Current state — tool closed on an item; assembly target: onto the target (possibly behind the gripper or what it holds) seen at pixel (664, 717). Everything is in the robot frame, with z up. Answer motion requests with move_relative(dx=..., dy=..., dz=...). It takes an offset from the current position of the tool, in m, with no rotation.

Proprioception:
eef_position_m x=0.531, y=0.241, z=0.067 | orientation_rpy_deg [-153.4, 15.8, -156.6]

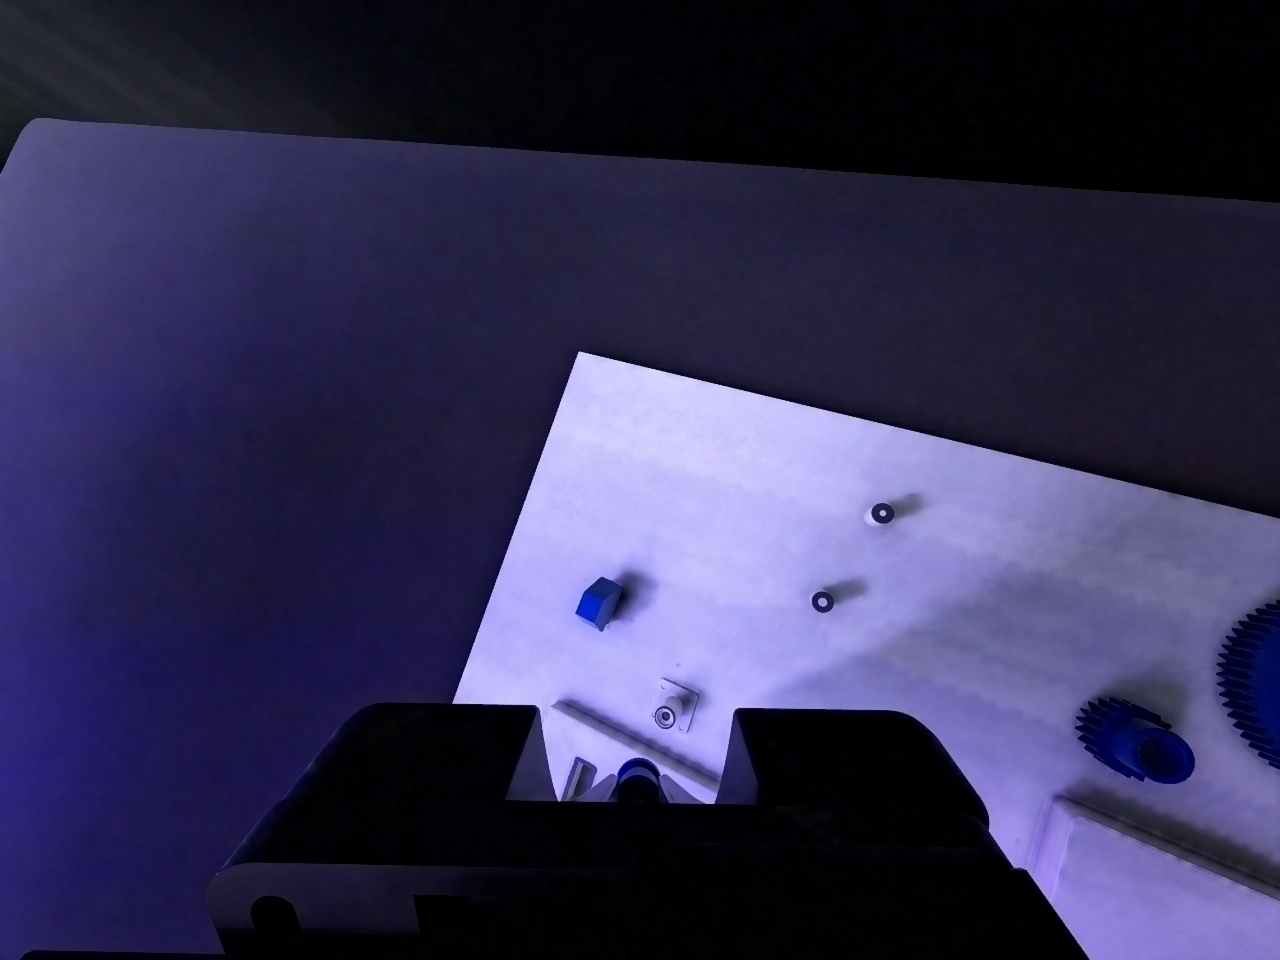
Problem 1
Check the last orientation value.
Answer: [-153.4, 15.8, -156.6]
